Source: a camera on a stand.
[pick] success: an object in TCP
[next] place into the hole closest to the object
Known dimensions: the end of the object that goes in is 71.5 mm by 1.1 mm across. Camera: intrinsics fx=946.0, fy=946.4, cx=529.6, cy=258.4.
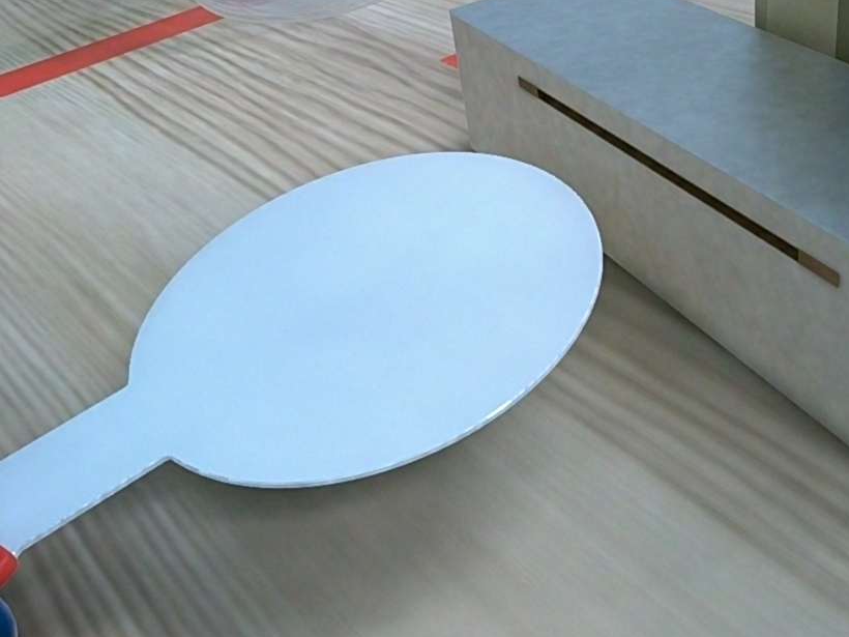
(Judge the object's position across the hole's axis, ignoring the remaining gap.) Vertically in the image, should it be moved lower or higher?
Lower
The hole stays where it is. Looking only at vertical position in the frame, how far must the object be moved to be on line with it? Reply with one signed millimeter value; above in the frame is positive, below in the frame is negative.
-3.4 mm
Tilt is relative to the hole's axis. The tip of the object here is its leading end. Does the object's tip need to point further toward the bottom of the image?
Yes
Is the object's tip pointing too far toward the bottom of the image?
No
